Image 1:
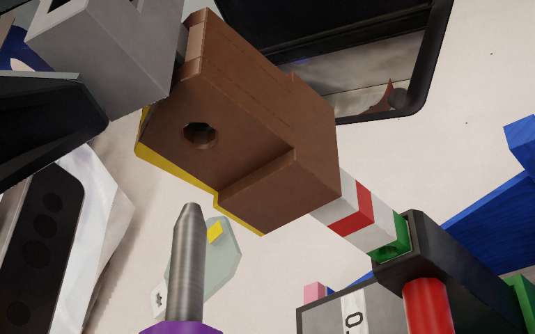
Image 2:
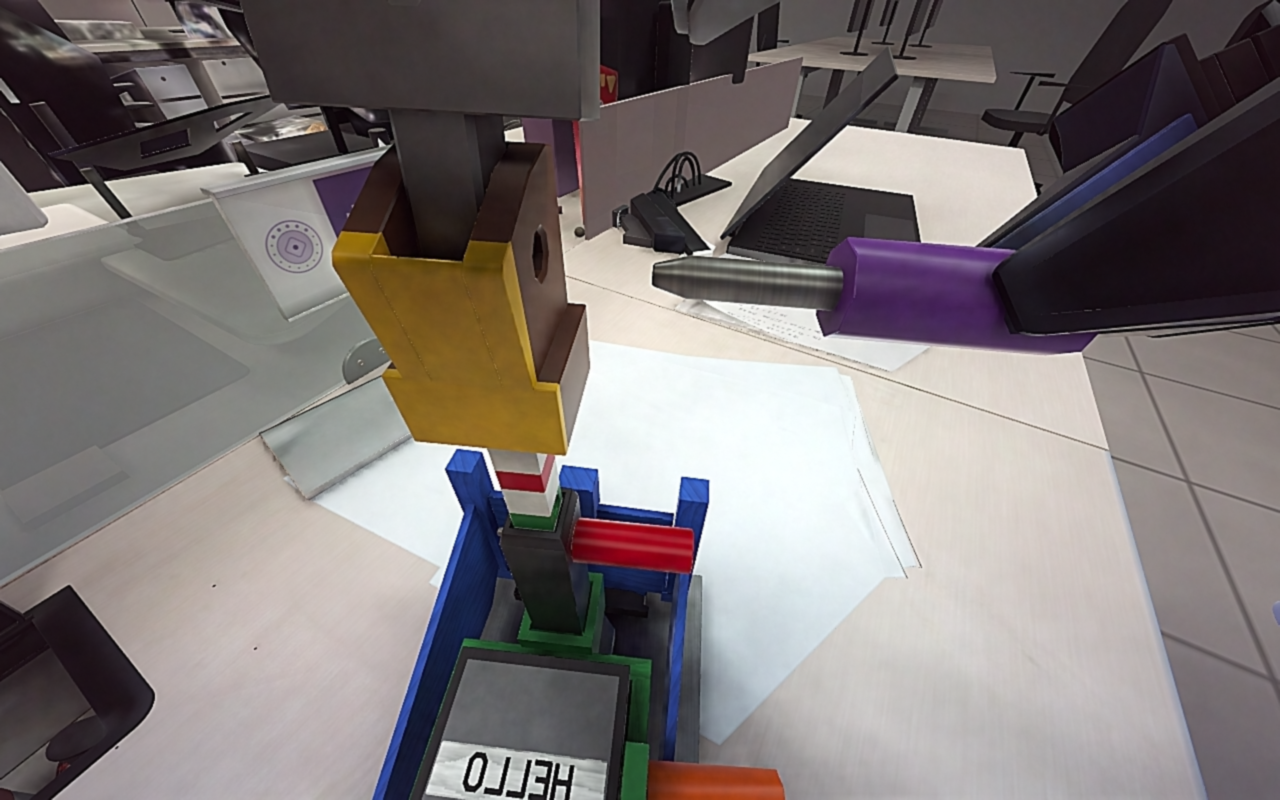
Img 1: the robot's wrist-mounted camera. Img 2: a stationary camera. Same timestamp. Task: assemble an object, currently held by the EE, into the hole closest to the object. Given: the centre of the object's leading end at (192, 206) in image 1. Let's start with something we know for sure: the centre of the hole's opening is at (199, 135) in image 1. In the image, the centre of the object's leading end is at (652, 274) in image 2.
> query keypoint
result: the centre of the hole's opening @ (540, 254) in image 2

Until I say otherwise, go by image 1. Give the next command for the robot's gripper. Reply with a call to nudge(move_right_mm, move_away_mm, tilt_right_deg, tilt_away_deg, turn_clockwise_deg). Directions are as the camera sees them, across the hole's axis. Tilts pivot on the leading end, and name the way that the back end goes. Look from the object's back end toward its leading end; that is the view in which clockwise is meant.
nudge(-0.1, -1.9, -1, 0, 0)
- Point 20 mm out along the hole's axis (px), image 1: (191, 204)
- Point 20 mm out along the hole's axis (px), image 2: (658, 263)
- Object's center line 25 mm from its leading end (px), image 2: (803, 286)
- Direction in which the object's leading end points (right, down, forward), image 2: [-1.00, -0.09, 0.02]
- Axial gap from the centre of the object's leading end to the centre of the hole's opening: 19.1 mm
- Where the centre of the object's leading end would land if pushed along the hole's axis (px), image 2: (539, 266)
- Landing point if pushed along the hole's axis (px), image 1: (199, 141)
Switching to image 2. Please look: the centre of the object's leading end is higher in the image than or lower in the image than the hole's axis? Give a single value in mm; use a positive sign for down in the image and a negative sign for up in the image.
1.8
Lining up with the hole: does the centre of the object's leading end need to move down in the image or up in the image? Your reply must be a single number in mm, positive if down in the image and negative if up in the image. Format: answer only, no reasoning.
-1.8
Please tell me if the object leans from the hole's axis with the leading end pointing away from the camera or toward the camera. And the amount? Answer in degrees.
Toward, 1°
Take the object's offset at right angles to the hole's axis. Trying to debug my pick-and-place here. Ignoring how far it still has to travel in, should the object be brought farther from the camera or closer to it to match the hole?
Farther
